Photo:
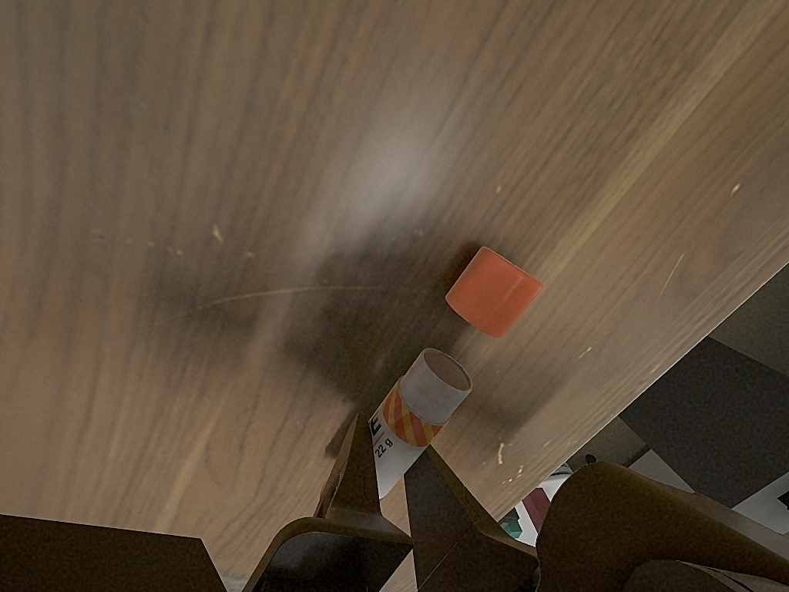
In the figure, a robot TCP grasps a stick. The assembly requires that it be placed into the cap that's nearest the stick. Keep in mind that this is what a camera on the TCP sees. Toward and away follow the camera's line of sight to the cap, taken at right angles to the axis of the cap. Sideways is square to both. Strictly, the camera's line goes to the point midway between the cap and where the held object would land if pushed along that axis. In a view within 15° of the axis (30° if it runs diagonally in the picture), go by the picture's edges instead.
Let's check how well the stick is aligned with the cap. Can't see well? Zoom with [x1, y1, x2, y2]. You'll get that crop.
[310, 250, 540, 480]
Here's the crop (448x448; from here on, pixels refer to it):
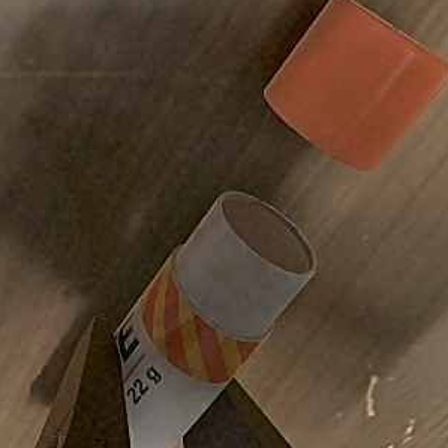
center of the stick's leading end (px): [267, 230]
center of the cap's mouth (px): [318, 128]
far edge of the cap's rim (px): [327, 118]
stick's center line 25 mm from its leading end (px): [205, 310]
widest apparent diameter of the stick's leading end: 122 px
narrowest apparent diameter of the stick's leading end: 49 px
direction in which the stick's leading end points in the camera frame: [0.50, -0.80, -0.32]

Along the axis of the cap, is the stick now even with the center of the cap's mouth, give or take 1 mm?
no
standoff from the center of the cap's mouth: 23.1 mm
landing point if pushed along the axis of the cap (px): [334, 146]

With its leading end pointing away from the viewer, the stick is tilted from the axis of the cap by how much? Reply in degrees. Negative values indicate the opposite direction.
0

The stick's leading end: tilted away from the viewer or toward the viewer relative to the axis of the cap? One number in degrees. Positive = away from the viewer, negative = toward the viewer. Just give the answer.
0

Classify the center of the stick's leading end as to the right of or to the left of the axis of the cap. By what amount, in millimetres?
right, 4.7 mm

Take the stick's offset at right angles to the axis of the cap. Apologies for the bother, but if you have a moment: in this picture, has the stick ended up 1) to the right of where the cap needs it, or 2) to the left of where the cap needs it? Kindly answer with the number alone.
1

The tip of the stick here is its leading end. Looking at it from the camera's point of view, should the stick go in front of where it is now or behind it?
behind

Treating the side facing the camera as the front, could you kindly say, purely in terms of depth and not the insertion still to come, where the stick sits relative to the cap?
In front of it
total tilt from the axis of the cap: 1°
